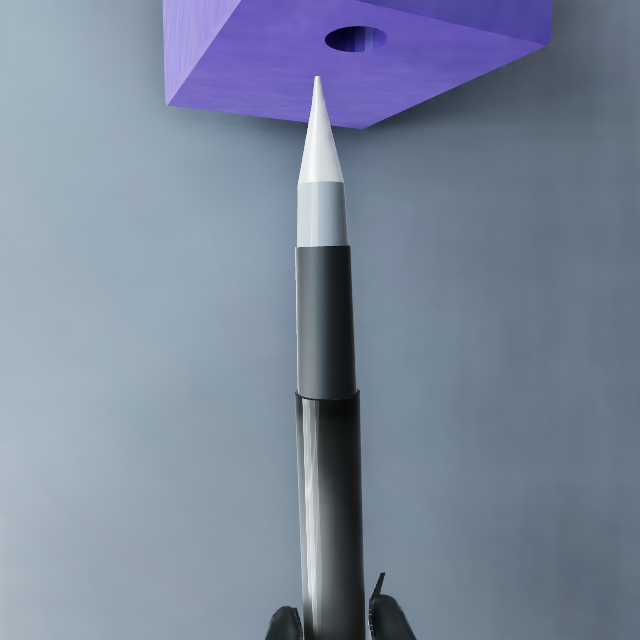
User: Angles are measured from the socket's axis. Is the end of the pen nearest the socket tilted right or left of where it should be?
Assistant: left

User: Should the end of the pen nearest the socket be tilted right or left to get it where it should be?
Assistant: right

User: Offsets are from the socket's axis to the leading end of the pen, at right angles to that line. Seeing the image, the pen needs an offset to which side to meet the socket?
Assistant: The right
